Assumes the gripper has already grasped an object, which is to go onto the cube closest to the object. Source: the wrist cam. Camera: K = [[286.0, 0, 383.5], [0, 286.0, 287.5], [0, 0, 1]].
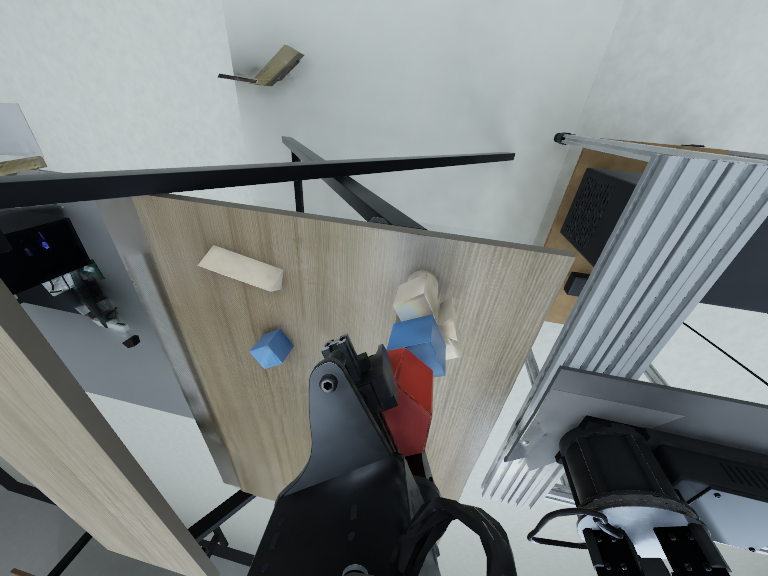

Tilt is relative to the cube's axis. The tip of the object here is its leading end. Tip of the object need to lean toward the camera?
Yes

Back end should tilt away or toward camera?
away
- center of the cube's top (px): (415, 363)
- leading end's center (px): (398, 380)
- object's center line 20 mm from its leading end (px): (393, 399)
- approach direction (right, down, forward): [0.19, -0.50, 0.84]
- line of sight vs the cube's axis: 45.1°
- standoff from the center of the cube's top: 17 mm
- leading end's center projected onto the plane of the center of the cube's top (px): (401, 360)
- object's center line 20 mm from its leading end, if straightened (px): (392, 408)
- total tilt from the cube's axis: 18.1°
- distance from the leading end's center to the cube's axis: 9 mm
